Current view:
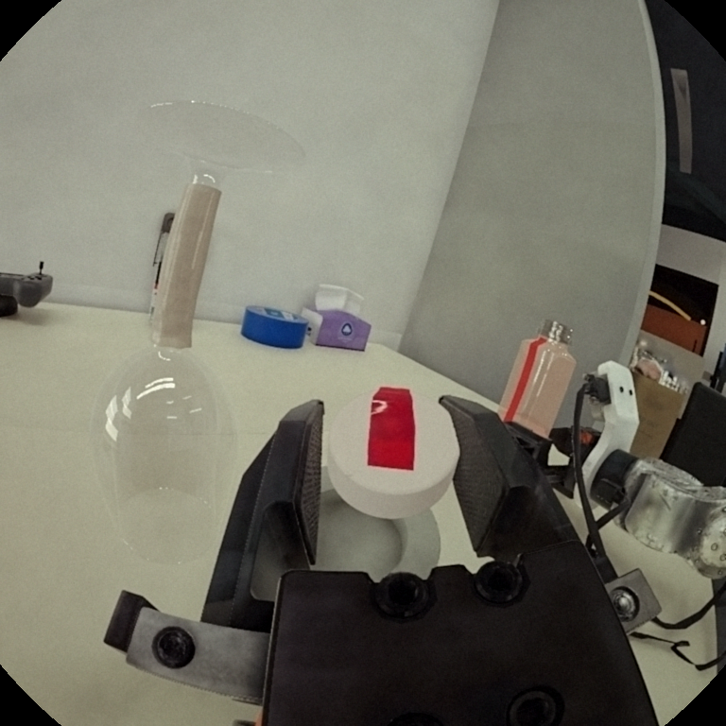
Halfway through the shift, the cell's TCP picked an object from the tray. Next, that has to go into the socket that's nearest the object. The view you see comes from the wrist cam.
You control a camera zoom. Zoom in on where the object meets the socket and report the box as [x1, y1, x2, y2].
[190, 320, 510, 640]
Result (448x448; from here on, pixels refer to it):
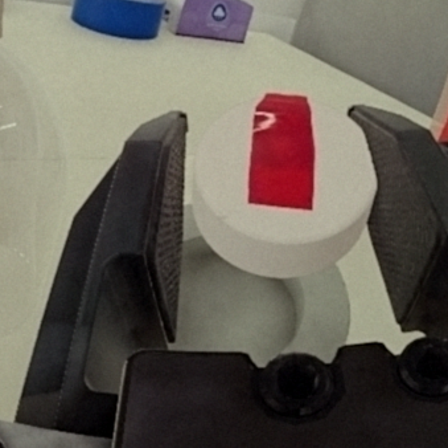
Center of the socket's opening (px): (225, 297)
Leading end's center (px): (281, 196)
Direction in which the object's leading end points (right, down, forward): [-0.01, 0.76, 0.64]
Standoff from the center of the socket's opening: 28.8 mm
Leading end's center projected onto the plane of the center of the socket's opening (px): (264, 263)
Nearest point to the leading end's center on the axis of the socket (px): (235, 234)
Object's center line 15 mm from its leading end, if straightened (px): (293, 149)

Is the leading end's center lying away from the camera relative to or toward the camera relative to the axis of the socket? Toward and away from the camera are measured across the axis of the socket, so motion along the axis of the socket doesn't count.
Away

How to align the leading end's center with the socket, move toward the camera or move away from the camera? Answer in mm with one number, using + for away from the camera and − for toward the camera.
-13.0

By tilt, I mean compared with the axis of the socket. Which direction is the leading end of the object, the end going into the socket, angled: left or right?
right

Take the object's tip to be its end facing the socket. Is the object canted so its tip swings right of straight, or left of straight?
Right

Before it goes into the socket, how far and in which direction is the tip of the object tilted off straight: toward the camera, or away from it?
8° away from the camera

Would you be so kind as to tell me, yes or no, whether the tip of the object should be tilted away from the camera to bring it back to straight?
No

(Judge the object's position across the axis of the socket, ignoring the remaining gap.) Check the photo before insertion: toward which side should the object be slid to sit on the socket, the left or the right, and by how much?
The left, 8.1 mm
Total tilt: 9°
